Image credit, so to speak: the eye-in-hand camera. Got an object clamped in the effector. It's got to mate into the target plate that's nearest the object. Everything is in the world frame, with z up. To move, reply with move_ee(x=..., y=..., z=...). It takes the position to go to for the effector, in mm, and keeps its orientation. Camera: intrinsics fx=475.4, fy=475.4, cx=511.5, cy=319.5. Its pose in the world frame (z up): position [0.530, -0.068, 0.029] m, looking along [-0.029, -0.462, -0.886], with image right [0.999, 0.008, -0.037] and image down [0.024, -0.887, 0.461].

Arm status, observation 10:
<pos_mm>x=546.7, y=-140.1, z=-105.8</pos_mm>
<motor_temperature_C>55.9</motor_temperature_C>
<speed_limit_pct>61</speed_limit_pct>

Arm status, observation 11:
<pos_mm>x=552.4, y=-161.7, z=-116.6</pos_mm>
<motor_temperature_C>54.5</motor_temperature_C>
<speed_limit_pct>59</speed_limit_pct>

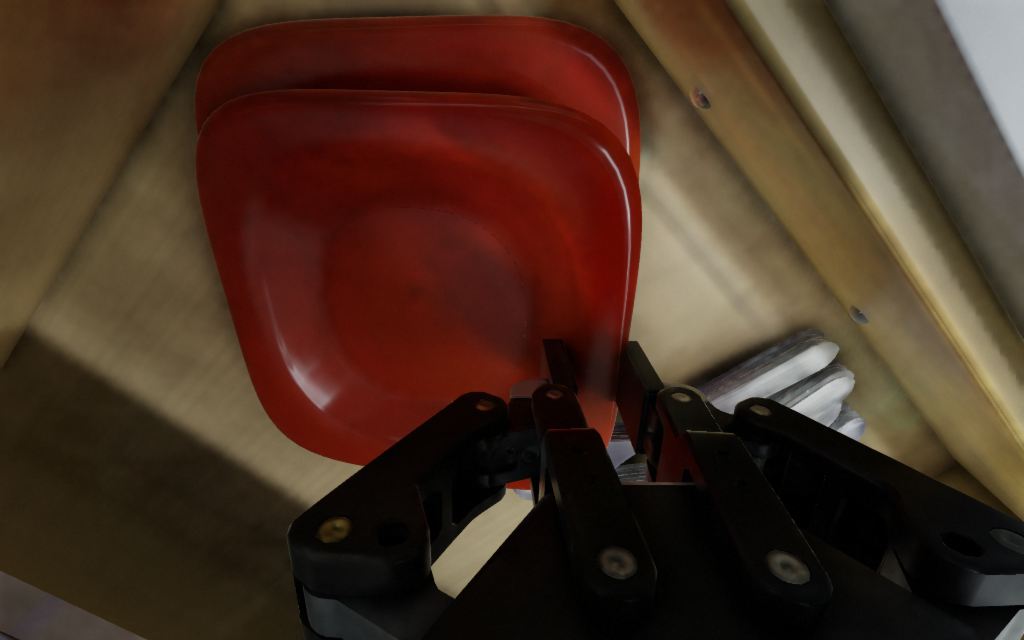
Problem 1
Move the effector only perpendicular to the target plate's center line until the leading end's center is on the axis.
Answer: move_ee(x=551.8, y=-145.2, z=-116.6)
